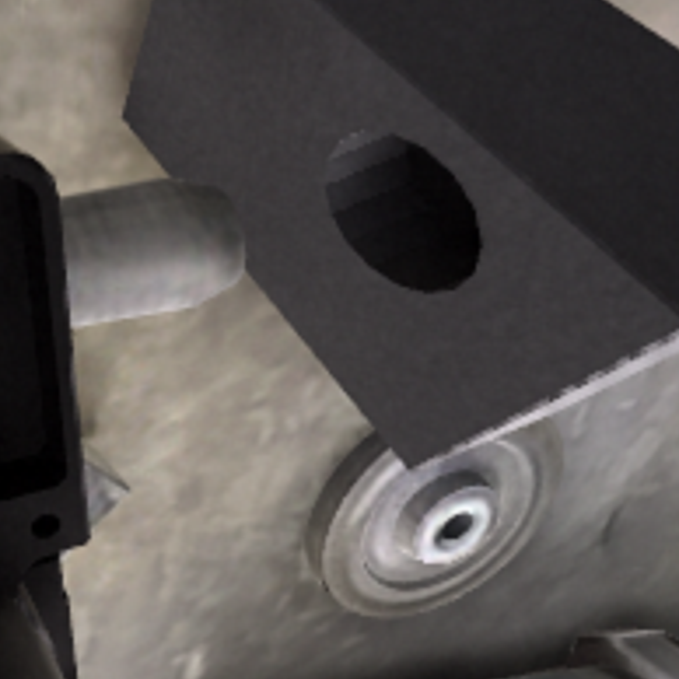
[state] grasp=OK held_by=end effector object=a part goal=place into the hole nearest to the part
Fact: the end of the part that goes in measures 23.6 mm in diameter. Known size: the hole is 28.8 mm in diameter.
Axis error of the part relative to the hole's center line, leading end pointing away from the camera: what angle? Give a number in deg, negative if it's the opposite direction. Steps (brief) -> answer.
If it were straight, the part would be seen about 62° from end-on
It's seen about 68° from end-on
Its tail end leans 68 - 62 = 6° away from the camera, so its leading end points towards the camera
Final answer: -6
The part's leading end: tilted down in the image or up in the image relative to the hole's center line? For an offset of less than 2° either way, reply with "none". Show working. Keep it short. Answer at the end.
Leading end at (220,234)
20 mm back along its center line: (105,254)
If it were straight, that would be at (117,276)
The difference has a component of 24.9 px up in the image
At about 5.71 px/mm, that's 24.9 / 5.71 = 4.4 mm
Its tail end leans asin(4.4 / 20) = 13° that way, so its leading end points down in the image
Final answer: Down
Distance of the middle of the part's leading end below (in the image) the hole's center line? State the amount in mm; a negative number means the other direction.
-7.8
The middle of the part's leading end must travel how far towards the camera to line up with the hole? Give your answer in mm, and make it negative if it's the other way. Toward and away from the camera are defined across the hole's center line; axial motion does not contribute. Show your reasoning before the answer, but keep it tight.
Leading end at (220,234), hole at (394,212)
Gap along the axis ≈ 24.2 mm
Pushed straight in, it lands at (343,183)
Its miss has a component of 29.0 px away from the camera
Scale that way ≈ 4.12 px/mm
Offset = 29.0 / 4.12 = 7.0 mm
Final answer: +7.0
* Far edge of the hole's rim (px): (340,232)
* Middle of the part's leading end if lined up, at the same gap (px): (263,266)
